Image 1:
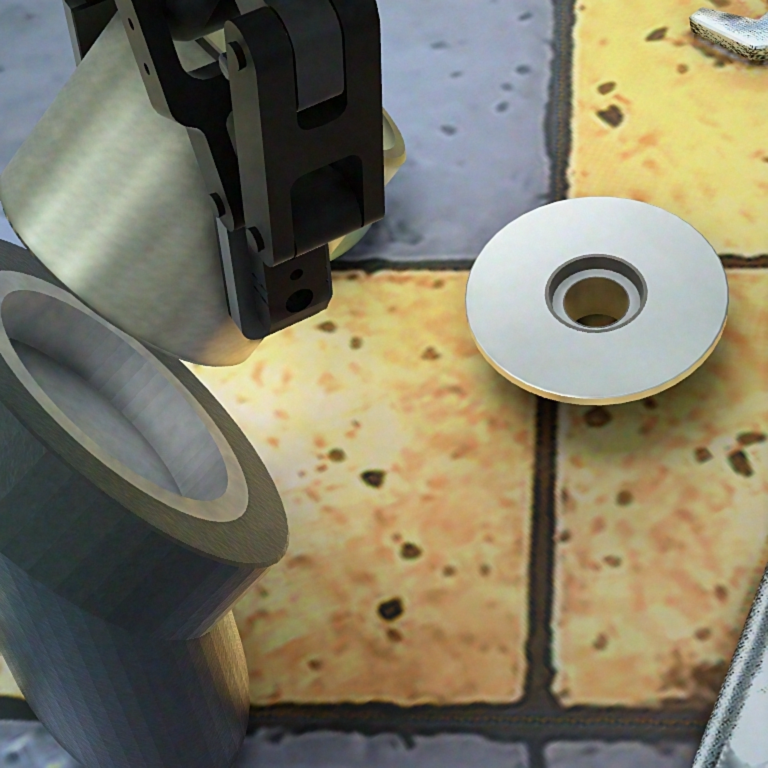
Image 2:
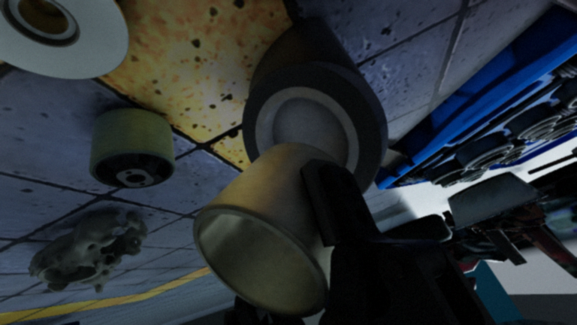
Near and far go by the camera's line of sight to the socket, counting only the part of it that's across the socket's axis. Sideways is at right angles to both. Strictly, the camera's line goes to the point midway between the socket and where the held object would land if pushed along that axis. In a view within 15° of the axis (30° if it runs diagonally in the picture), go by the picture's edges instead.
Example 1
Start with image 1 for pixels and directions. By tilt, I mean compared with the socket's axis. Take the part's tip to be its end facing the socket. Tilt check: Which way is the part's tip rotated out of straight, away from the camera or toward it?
The tip is rotated 5° away from the camera.
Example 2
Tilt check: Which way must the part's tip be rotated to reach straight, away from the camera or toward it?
The tip must be rotated 5° toward the camera.
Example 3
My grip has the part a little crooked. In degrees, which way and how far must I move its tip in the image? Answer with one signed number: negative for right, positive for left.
5°
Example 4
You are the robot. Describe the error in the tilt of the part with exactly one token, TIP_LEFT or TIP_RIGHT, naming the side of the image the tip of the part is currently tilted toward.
TIP_RIGHT
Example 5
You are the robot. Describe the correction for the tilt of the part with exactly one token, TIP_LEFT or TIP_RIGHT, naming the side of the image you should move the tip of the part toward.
TIP_LEFT
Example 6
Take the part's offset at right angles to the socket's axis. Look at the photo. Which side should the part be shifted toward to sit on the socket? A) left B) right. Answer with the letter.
B
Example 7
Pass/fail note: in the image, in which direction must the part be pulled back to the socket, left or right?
Right
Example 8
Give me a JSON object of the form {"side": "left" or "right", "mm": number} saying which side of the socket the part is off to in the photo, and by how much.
{"side": "left", "mm": 18.4}
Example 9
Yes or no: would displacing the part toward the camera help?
No
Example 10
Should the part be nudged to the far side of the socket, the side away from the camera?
Yes
